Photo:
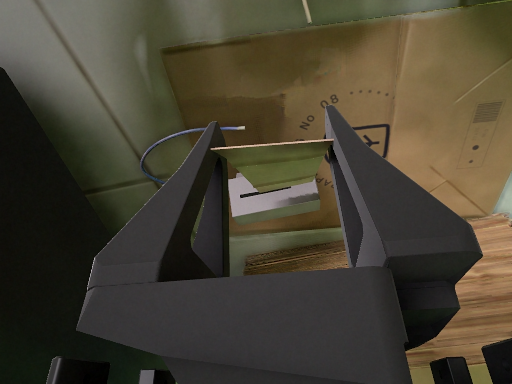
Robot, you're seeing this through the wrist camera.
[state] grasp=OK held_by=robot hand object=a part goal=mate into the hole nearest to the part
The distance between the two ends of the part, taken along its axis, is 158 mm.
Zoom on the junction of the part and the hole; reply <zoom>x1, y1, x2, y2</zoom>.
<zoom>150, 0, 420, 270</zoom>
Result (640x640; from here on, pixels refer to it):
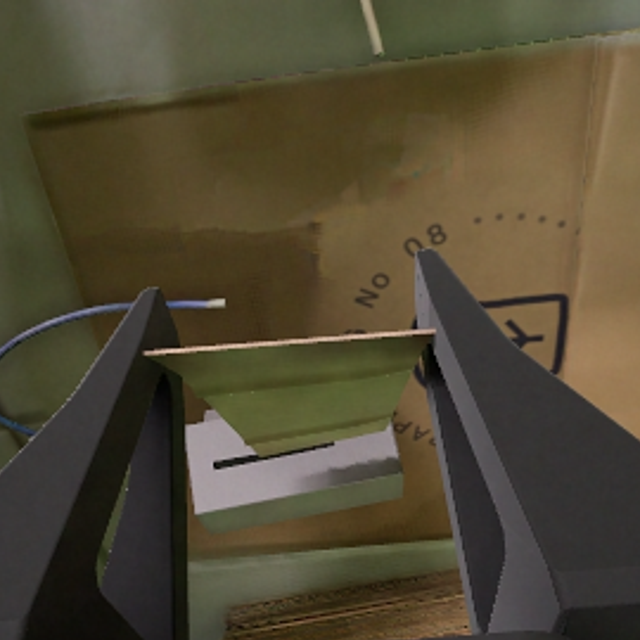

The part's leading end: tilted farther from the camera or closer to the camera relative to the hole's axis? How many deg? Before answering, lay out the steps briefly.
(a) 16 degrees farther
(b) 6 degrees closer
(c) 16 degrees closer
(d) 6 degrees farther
If it were straight, the part would be seen about 22° from end-on
It's seen about 6° from end-on
Its tail end leans 22 - 6 = 16° closer to the camera, so its leading end points farther from the camera
=> a

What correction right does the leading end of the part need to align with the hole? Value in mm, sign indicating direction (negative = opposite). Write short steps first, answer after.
Leading end at [322, 443], hole at [273, 453]
Gap along the axis ≈ 22.5 mm
Pushed straight in, it lands at [326, 464]
Its miss has a component of 48.1 px right
Scale that way ≈ 2.64 px/mm
Offset = 48.1 / 2.64 = 18.2 mm
=> -18.2

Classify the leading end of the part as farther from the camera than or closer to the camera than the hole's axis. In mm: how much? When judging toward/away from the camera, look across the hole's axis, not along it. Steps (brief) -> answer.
Leading end at [322, 443], hole at [273, 453]
Gap along the axis ≈ 22.5 mm
Pushed straight in, it lands at [326, 464]
Its miss has a component of 25.5 px closer to the camera
Scale that way ≈ 2.46 px/mm
Offset = 25.5 / 2.46 = 10.4 mm
=> Closer, 10.4 mm
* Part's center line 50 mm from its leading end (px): [316, 425]
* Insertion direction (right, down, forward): [0.16, 0.35, 0.92]
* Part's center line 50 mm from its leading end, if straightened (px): [309, 380]
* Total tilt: 16 degrees
